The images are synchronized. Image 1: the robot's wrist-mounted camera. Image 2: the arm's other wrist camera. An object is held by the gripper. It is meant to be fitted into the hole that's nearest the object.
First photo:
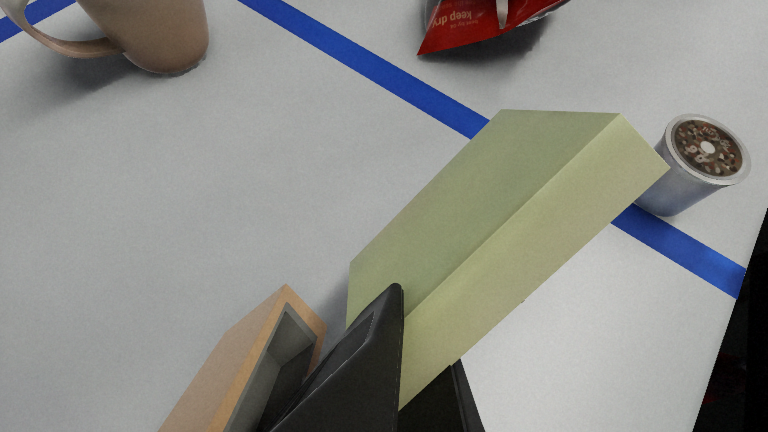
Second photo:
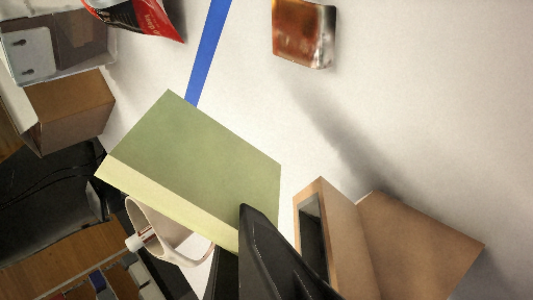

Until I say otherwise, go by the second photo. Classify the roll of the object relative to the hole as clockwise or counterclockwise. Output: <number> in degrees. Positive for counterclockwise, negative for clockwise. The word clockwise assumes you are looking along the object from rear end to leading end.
+1
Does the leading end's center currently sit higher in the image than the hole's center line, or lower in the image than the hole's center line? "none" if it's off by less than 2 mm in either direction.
Higher
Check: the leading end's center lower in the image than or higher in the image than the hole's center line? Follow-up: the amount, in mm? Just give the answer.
Higher, 4.3 mm
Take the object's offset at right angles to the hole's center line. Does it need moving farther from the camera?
No.
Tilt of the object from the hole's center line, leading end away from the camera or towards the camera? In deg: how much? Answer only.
Towards, 5 deg
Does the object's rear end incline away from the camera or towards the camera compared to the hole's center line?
Away
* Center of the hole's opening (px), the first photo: (275, 389)
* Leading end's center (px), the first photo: (363, 321)
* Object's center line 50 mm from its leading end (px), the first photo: (488, 207)
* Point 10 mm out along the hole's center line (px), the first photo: (299, 371)
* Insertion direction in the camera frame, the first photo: [-0.77, 0.62, 0.18]
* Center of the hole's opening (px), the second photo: (312, 249)
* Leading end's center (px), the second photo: (270, 208)
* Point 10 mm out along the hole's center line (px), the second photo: (299, 239)
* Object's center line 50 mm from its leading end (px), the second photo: (191, 152)
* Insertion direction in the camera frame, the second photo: [0.73, 0.59, 0.35]
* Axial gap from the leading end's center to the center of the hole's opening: 33.3 mm
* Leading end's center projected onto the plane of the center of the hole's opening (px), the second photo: (313, 240)
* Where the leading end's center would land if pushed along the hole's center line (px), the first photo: (283, 382)
